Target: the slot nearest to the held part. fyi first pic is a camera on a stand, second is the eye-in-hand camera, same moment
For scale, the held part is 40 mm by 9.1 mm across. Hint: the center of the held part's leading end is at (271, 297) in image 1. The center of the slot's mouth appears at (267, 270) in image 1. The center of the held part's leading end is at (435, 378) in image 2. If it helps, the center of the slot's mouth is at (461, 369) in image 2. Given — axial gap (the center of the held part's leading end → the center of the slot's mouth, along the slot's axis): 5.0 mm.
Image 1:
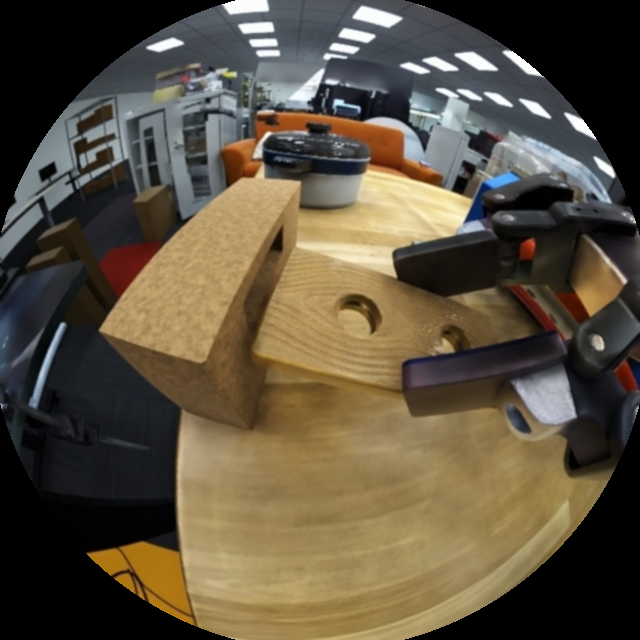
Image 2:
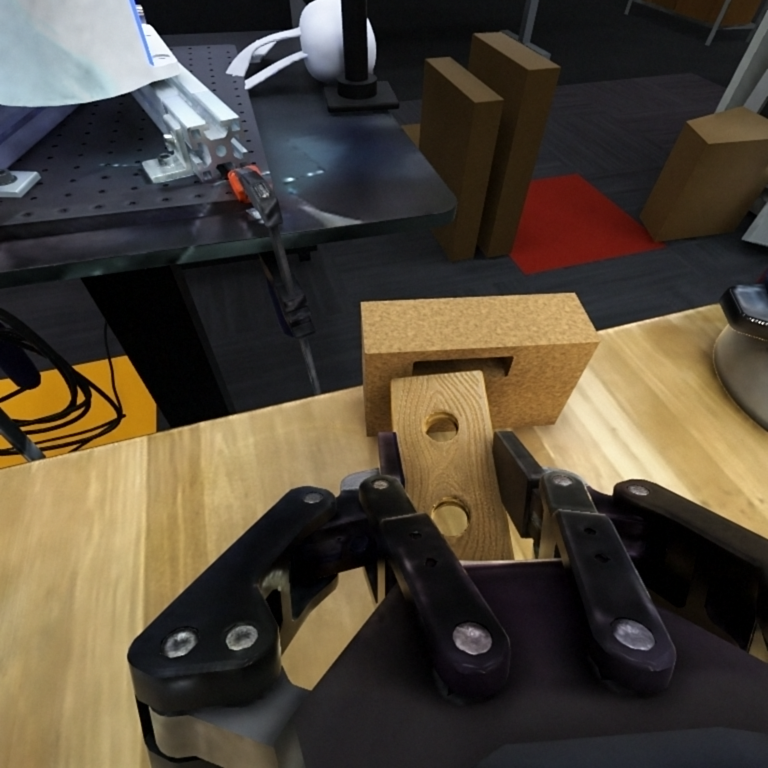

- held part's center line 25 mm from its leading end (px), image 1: (351, 320)
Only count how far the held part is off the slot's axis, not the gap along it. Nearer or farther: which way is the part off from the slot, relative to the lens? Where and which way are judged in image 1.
Nearer
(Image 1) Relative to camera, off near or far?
Near
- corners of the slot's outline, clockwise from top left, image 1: (283, 222), (282, 251), (249, 336), (242, 304)
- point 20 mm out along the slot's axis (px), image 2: (471, 404)
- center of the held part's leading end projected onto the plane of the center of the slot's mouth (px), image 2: (434, 370)
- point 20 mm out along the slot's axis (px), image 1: (325, 279)
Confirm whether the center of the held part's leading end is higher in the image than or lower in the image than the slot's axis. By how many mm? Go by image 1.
8.5 mm lower
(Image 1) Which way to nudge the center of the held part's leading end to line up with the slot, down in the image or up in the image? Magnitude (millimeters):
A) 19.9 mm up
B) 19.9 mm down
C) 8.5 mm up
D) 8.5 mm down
C
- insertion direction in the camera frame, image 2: [-0.09, -0.77, 0.63]
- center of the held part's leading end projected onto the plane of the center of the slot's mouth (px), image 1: (256, 295)
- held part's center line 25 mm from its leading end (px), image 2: (441, 428)
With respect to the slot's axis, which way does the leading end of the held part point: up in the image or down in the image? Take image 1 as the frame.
up
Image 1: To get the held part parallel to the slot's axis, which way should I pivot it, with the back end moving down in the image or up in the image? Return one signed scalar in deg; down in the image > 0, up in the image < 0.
-7
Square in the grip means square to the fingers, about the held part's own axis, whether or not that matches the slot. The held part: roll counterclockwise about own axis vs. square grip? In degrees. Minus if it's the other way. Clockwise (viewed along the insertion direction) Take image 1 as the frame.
9
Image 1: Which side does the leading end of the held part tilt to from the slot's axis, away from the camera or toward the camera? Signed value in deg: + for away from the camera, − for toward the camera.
-1
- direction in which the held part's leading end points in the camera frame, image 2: [-0.02, -0.83, 0.56]
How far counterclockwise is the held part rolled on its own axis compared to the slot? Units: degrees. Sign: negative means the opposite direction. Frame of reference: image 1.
9
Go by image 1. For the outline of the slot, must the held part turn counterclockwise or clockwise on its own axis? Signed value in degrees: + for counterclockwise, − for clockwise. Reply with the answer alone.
-9
